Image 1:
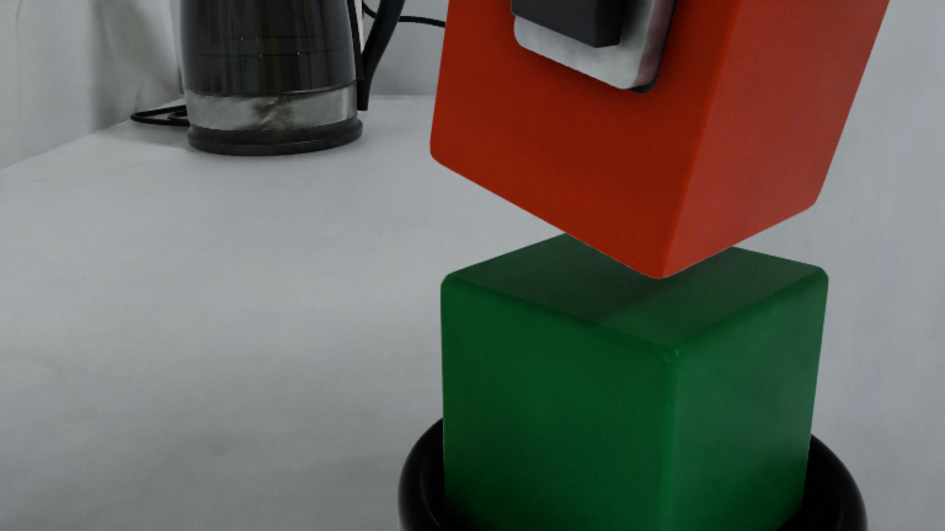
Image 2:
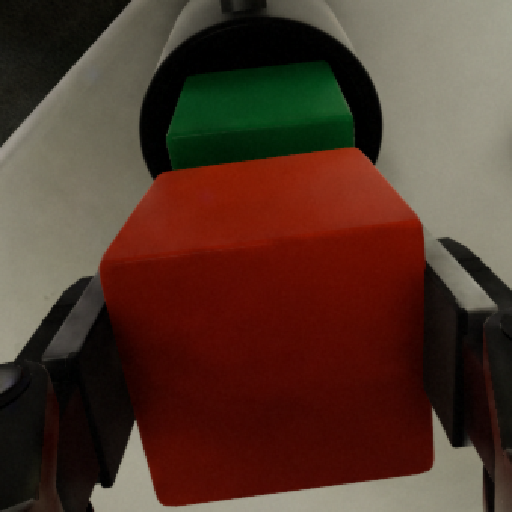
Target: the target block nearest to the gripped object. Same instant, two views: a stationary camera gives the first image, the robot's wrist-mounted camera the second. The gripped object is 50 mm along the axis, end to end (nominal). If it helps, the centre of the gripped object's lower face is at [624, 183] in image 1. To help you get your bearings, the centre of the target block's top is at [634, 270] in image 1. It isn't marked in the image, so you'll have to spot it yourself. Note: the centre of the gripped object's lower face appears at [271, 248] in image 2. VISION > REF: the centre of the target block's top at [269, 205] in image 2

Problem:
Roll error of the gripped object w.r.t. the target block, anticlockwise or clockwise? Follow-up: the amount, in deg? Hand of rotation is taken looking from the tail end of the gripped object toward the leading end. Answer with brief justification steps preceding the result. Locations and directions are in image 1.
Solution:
Across its leading end, its midline runs from [521, 133] to [745, 242]
Matched to the target block, that would run from [522, 133] to [744, 243]
So it's rolled about 1° anticlockwise
=> anticlockwise, 1 degree
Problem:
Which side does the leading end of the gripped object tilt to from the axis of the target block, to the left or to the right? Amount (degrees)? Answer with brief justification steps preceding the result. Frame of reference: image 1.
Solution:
Leading end at [624, 183]
10 mm back along its center line: [637, 129]
If it were straight, that would be at [626, 126]
The difference has a component of 11.1 px to the right
At about 6.0 px/mm, that's 11.1 / 6.0 = 1.8 mm
Its tail end leans asin(1.8 / 10) = 10° that way, so its leading end points to the left
=> left, 10 degrees
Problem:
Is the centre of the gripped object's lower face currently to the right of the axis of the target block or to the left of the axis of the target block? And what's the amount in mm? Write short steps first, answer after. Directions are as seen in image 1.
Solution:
Leading end at [624, 183], target block at [634, 270]
Gap along the axis ≈ 15.1 mm
Pushed straight on, it lands at [621, 265]
Its miss has a component of 13.7 px to the left
Scale that way ≈ 5.72 px/mm
Offset = 13.7 / 5.72 = 2.4 mm
=> left, 2.4 mm
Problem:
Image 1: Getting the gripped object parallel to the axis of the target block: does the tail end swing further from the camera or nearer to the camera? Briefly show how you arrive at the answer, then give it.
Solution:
If it were straight, the gripped object would be seen about 76° from end-on
It's seen about 67° from end-on
Its tail end leans 76 - 67 = 9° nearer to the camera, so its leading end points further from the camera
=> further
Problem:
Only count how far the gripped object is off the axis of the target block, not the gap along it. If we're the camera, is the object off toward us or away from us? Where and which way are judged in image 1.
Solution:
away from us
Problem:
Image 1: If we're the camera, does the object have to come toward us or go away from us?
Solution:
toward us
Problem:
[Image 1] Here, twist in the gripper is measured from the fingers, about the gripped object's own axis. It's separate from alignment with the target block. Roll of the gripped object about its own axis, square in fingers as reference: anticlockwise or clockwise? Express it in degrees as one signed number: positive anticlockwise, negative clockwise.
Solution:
+1
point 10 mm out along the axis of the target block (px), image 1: [637, 215]
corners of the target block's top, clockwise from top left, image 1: [435, 273], [609, 214], [834, 267], [673, 353]
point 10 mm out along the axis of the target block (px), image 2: [270, 226]
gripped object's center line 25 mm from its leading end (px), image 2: [274, 298]
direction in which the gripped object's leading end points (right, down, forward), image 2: [-0.04, -0.28, 0.96]
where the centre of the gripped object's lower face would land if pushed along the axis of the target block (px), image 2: [269, 214]
